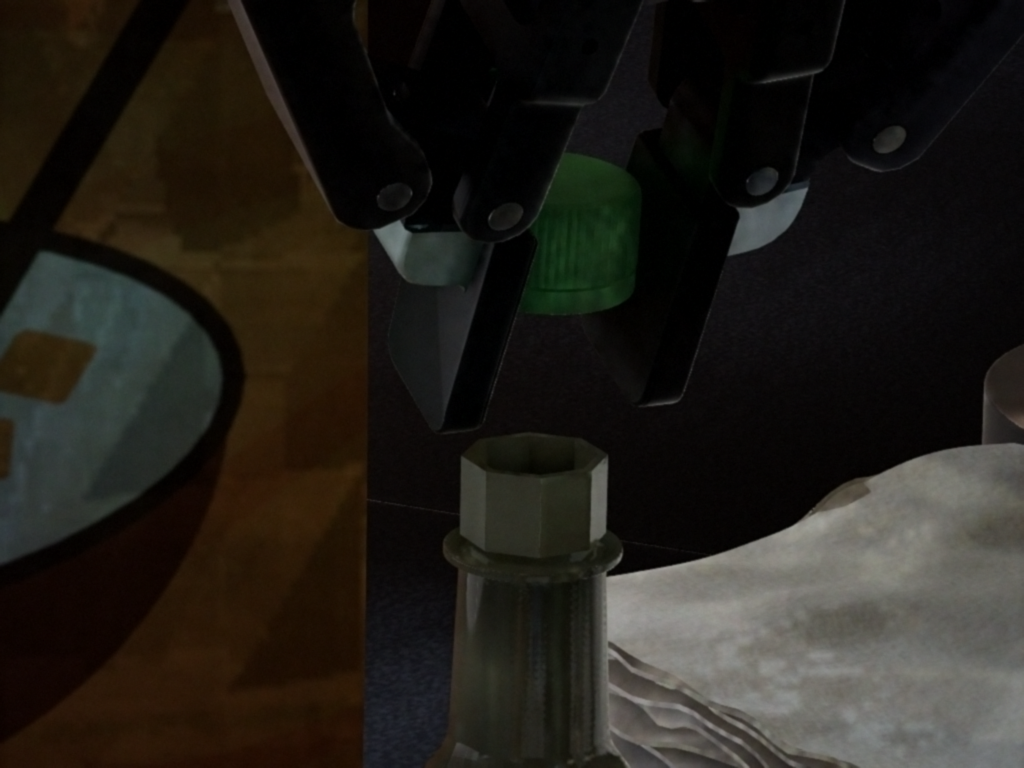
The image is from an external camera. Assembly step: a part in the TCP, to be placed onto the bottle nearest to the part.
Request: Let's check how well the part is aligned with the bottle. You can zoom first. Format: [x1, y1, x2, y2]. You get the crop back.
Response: [350, 190, 760, 600]
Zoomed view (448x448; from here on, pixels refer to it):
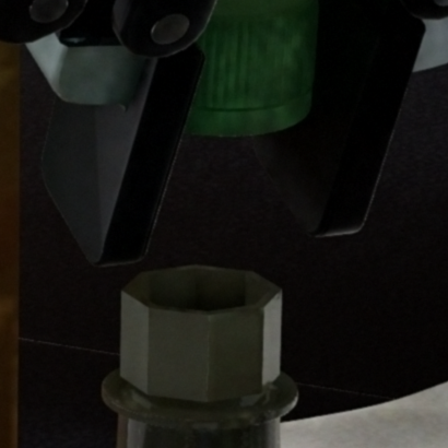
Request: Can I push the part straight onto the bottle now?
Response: No. Tilt the part's upper end 2.6 degrees to the left and 5.1 degrees further from the camera, pivoting on its bottom. Then guide it straight on.
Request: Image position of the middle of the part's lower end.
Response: (211, 100)
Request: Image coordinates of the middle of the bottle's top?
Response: (201, 289)
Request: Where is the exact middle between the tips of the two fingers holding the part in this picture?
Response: (194, 196)
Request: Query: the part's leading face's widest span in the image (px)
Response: 200 px
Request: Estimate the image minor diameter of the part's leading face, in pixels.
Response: 70 px
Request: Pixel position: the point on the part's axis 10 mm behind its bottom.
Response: (216, 28)
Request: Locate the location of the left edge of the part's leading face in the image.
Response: (111, 93)
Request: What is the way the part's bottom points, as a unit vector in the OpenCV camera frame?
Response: [-0.06, 0.92, 0.38]
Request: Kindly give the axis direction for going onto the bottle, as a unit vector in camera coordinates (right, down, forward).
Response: [-0.02, 0.96, 0.29]
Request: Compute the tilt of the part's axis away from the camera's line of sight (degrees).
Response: 69.5 degrees
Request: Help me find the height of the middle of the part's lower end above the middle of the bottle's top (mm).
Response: 25.8 mm
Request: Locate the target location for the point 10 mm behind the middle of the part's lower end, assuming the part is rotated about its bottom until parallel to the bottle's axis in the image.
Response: (212, 26)
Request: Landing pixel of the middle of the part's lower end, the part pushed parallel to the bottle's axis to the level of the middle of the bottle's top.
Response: (207, 288)
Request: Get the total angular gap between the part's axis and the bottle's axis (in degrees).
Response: 5.7 degrees
